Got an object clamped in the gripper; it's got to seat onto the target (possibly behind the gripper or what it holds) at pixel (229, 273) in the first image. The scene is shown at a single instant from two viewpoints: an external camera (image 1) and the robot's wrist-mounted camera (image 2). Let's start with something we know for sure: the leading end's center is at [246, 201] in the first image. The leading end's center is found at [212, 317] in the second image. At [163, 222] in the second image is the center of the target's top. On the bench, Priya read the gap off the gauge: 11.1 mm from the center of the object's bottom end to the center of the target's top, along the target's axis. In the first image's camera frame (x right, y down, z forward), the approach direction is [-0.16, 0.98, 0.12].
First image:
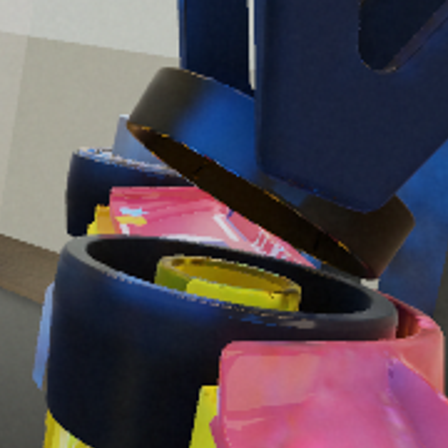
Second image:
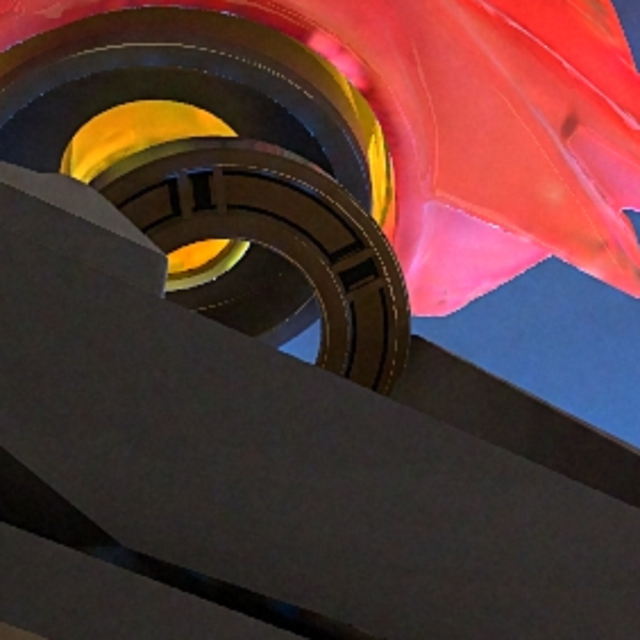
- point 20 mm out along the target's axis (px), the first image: [255, 133]
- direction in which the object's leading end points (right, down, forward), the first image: [-0.55, 0.84, -0.02]
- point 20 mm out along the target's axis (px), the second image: [166, 350]
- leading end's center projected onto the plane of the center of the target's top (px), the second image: [208, 249]
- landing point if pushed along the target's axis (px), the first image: [230, 282]

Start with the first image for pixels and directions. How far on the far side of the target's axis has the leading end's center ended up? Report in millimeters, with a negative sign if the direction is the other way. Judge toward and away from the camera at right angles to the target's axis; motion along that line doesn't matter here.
-6.1

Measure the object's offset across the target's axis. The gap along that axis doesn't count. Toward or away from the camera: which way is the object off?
Toward the camera

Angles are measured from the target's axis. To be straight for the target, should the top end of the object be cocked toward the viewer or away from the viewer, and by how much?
Toward the viewer, 14°

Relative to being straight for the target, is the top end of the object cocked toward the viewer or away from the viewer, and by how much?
Away from the viewer, 14°
